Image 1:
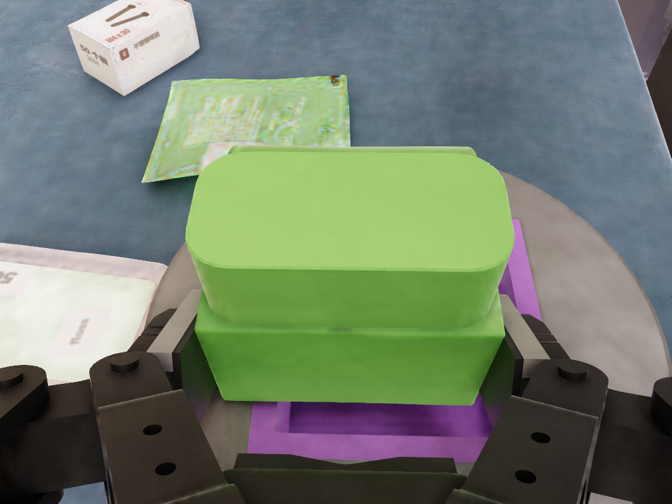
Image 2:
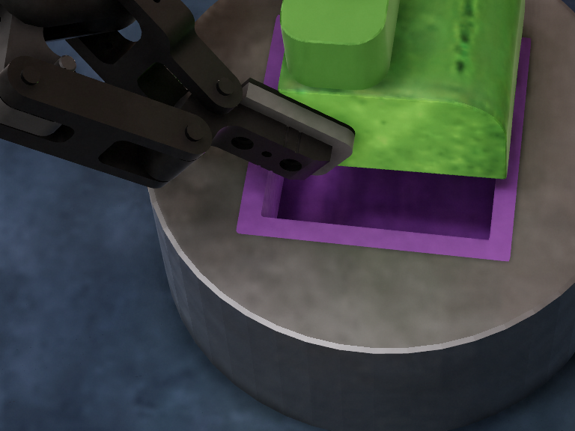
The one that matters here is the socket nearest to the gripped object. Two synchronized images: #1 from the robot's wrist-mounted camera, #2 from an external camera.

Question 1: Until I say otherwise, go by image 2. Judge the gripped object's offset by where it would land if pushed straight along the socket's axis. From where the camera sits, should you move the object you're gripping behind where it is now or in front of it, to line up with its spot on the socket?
In front

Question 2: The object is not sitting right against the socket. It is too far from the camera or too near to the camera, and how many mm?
Too far from the camera, by 14 mm.

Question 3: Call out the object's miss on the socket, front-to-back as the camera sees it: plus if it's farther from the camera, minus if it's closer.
+14 mm

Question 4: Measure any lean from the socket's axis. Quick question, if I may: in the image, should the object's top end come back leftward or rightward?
It should come back 3° rightward.

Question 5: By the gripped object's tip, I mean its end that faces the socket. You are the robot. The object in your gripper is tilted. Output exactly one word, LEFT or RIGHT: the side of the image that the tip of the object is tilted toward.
RIGHT

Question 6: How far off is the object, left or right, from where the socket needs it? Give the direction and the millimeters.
7 mm right

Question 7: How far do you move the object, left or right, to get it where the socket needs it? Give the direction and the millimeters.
7 mm left
